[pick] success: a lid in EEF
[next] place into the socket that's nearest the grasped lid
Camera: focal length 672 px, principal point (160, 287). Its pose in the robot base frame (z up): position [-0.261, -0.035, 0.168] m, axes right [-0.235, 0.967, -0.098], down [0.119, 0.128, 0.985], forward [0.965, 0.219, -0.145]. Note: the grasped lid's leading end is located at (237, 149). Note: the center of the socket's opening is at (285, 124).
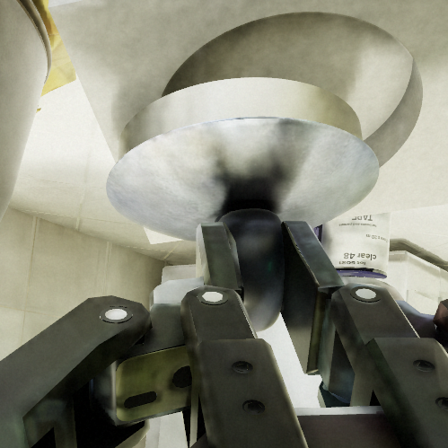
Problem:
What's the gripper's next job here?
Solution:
Swing the lid's rear end 13 degrees nearer to the camera, pivoting on its leading end. Shift the lid 14.6 mm to the right and 10.0 mm further from the camera. Then guide it straight in.

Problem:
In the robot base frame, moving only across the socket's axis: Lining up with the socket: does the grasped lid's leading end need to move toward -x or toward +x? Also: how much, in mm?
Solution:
2.3 mm +x

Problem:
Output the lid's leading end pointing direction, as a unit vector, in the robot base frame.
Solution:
[0.18, -0.07, -0.98]

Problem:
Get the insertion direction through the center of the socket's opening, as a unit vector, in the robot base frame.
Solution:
[0.39, 0.00, -0.92]

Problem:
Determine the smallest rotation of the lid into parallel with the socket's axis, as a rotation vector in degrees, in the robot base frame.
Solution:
[4, -13, 2]

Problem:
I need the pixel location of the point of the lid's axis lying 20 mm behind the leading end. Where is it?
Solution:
(241, 214)

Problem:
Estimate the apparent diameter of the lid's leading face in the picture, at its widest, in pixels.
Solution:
243

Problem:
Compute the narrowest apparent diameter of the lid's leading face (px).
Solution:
120

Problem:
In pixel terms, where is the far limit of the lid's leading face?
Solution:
(247, 198)

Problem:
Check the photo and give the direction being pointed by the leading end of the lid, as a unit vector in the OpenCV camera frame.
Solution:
[-0.02, -0.95, 0.30]

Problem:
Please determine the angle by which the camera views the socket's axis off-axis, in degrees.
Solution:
47

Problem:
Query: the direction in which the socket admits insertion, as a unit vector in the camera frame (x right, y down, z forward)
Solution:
[0.00, -0.86, 0.51]

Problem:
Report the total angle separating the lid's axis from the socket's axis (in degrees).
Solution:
13
